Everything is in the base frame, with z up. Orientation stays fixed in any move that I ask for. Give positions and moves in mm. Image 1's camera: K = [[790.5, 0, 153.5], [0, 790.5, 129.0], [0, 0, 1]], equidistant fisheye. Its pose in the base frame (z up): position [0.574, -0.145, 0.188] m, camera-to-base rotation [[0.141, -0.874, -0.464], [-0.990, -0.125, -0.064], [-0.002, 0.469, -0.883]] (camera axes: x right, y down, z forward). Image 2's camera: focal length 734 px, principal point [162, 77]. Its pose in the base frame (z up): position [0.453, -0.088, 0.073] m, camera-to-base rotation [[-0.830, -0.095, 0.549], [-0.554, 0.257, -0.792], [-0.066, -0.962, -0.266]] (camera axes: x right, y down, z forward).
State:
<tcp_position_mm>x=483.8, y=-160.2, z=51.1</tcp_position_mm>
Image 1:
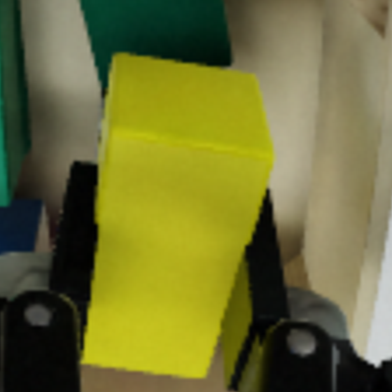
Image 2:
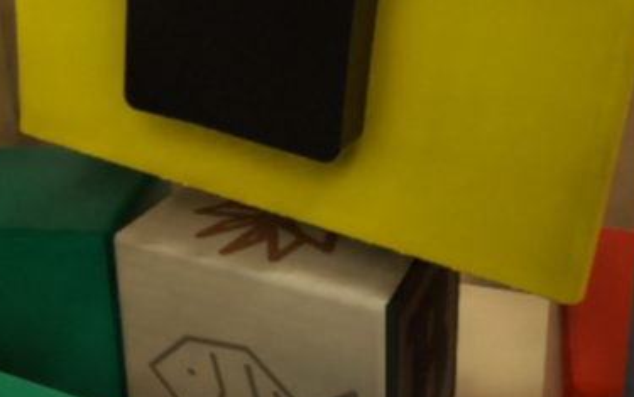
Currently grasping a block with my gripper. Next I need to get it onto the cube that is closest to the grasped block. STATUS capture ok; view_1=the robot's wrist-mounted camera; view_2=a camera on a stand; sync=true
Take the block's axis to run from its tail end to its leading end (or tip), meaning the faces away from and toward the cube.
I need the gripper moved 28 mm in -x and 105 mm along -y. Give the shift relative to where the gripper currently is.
x=-28.0, y=-105.0, z=0.0

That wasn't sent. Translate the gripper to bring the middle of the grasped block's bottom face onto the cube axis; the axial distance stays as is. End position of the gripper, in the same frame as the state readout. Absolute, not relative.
x=484.1, y=-160.0, z=51.1
